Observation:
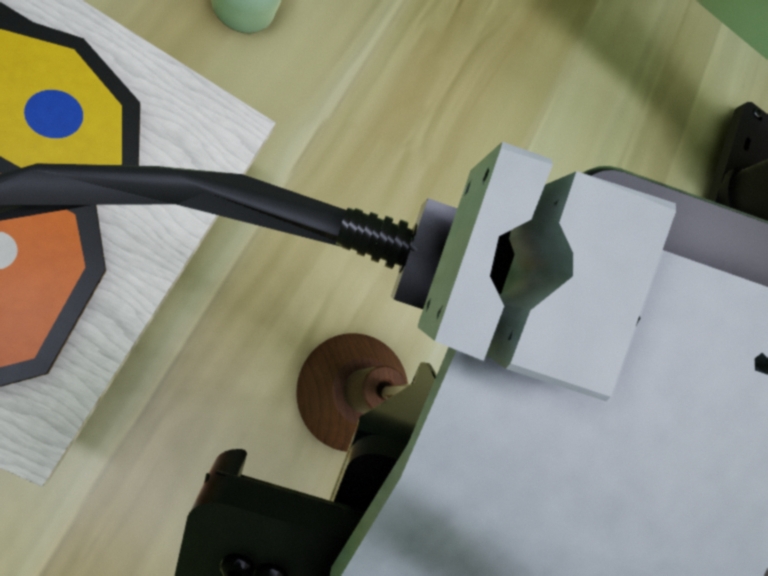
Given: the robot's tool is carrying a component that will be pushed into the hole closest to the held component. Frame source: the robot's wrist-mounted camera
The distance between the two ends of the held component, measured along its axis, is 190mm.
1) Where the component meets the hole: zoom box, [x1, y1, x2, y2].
[330, 340, 430, 440]
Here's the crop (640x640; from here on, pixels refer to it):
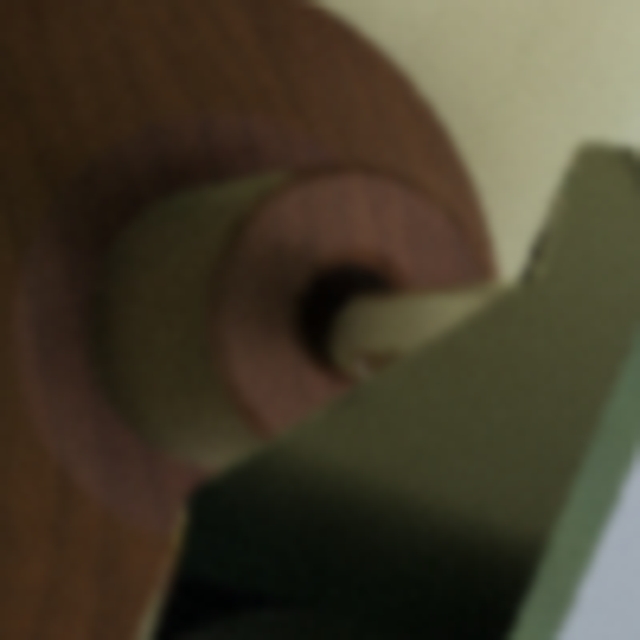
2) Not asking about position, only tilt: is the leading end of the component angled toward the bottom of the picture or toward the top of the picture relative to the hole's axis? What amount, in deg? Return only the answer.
0°
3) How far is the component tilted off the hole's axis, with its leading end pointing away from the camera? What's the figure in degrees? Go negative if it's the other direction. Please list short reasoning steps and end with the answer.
If it were straight, the component would be seen about 20° from end-on
It's seen about 7° from end-on
Its rear end leans 20 - 7 = 13° nearer to the camera, so its leading end points further from the camera
Answer: 13
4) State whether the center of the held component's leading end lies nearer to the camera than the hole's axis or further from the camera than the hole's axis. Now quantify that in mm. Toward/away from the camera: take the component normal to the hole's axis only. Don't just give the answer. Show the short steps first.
Leading end at (366, 338), hole at (355, 315)
Gap along the axis ≈ 1.6 mm
Pushed straight in, it lands at (360, 339)
Its miss has a component of 4.0 px further from the camera
Scale that way ≈ 11.06 px/mm
Offset = 4.0 / 11.06 = 0.4 mm
Answer: 0.4 mm further
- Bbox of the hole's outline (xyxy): [298, 255, 410, 376]
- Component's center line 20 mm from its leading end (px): (397, 338)
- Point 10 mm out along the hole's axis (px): (395, 312)
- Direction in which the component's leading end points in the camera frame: [-0.12, 0.18, 0.98]
